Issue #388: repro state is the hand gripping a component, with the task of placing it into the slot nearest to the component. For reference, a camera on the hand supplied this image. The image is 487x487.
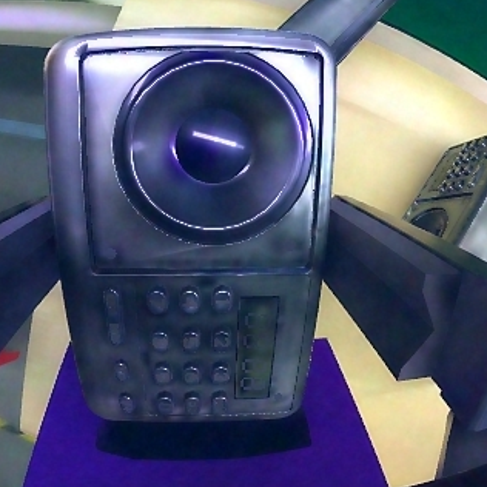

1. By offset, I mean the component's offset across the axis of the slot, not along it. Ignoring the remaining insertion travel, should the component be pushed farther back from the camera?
No.
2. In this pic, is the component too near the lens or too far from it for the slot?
Too far
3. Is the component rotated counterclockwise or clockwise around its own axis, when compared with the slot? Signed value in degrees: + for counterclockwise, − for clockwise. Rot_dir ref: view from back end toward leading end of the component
-1
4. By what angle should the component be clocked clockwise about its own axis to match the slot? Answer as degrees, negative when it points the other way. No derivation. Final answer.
-1
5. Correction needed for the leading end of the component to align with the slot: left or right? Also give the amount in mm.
right, 3.4 mm
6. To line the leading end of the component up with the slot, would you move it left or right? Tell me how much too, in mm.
right, 3.4 mm
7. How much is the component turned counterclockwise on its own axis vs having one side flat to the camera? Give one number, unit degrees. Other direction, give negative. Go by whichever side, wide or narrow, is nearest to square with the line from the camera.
-1
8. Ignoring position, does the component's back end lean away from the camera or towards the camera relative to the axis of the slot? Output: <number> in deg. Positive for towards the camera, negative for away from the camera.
-8
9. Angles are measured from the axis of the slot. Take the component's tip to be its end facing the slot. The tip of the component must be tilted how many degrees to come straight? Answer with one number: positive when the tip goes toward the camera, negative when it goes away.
-8°
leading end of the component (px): x=193, y=397
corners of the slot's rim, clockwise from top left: x=106, y=382, x=294, y=379, x=315, y=451, x=91, y=457
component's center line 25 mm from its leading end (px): x=191, y=336
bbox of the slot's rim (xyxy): [91, 379, 315, 457]
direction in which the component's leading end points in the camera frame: [0.00, 0.93, 0.36]
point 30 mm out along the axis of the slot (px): x=204, y=357
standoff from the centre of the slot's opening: 6.0 mm
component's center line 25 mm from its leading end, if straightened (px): x=192, y=343
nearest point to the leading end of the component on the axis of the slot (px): x=203, y=408
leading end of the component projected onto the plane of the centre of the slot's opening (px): x=193, y=407
